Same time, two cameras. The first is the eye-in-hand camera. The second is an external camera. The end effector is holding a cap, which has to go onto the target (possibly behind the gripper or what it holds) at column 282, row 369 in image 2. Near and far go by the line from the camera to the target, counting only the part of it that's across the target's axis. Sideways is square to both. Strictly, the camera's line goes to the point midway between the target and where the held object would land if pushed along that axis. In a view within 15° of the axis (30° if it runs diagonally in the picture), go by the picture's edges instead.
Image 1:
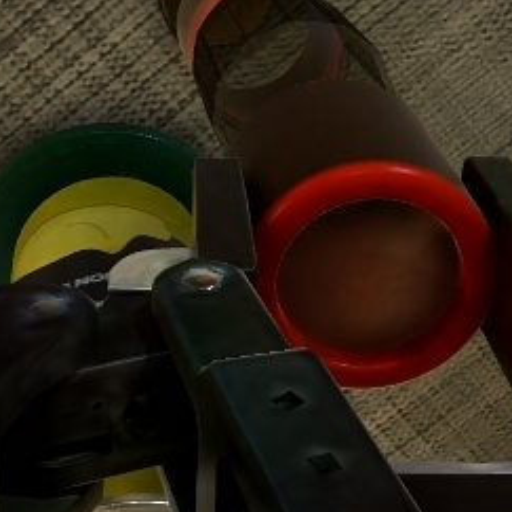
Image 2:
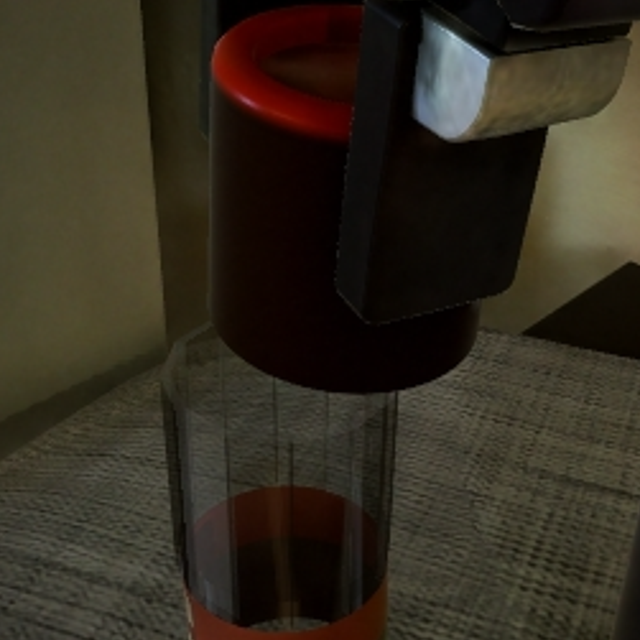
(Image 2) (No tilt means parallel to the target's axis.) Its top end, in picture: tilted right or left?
right
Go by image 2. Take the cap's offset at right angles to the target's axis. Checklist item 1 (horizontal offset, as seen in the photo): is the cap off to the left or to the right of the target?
Right
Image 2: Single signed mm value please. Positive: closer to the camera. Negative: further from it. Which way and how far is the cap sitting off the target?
-9
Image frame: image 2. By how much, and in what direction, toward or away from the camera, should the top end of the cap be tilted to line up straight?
3° away from the camera
